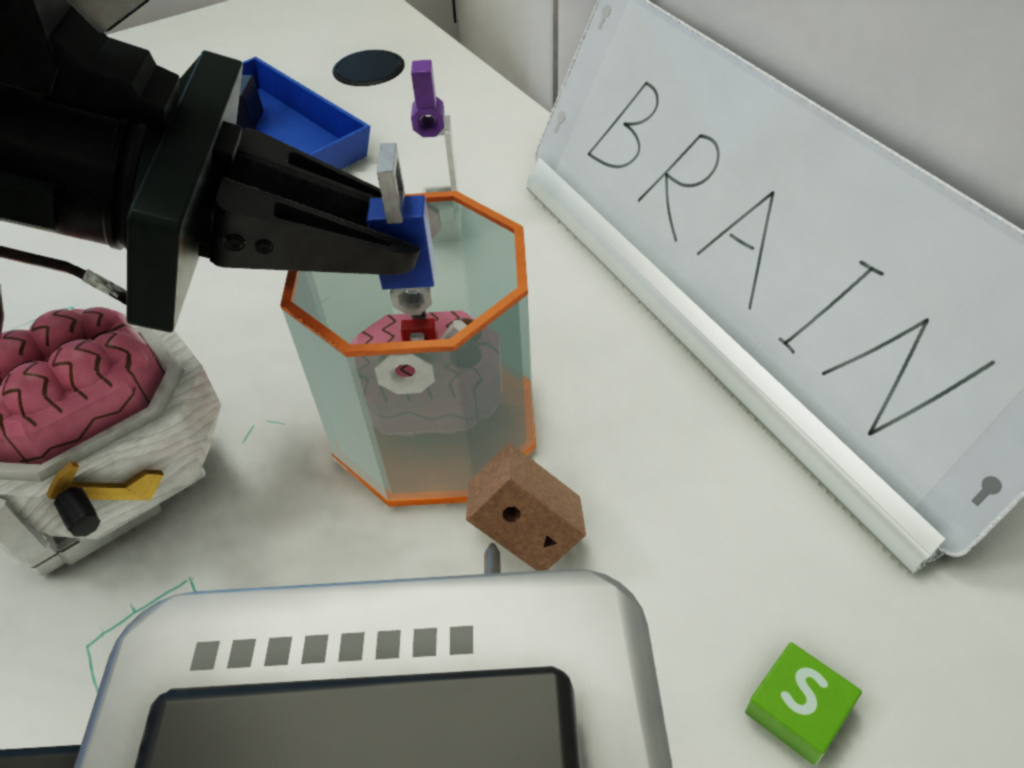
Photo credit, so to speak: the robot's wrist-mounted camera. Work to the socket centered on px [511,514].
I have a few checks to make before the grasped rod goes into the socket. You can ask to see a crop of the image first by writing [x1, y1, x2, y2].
[440, 470, 560, 590]
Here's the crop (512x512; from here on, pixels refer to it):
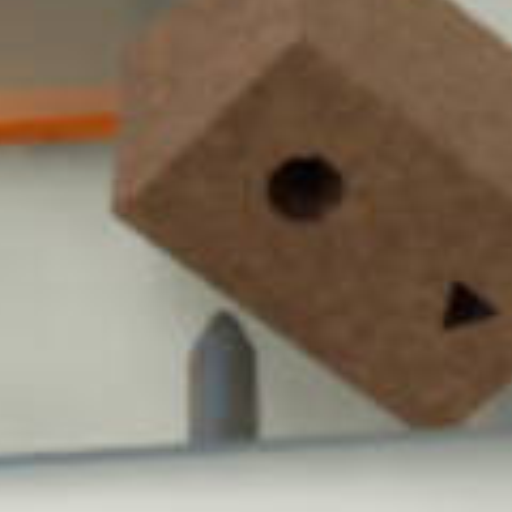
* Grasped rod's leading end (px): [223, 319]
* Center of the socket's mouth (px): [305, 189]
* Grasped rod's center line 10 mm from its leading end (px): [223, 384]
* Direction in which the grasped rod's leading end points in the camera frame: [-0.03, -0.39, 0.92]
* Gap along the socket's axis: 0.0086 m
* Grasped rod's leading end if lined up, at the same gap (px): [306, 244]
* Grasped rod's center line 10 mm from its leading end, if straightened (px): [222, 388]
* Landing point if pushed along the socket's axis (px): [223, 262]
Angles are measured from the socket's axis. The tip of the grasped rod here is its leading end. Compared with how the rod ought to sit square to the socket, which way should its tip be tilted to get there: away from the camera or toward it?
Toward it
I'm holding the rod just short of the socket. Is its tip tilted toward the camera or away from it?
Away from the camera.
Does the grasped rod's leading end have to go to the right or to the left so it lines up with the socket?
Right
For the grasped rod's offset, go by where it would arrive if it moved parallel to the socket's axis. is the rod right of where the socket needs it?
no
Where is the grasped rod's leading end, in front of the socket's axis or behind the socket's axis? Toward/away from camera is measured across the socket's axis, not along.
Behind
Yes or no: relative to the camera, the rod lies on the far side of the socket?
Yes
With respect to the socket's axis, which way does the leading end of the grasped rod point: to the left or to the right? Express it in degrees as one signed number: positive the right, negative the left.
-1
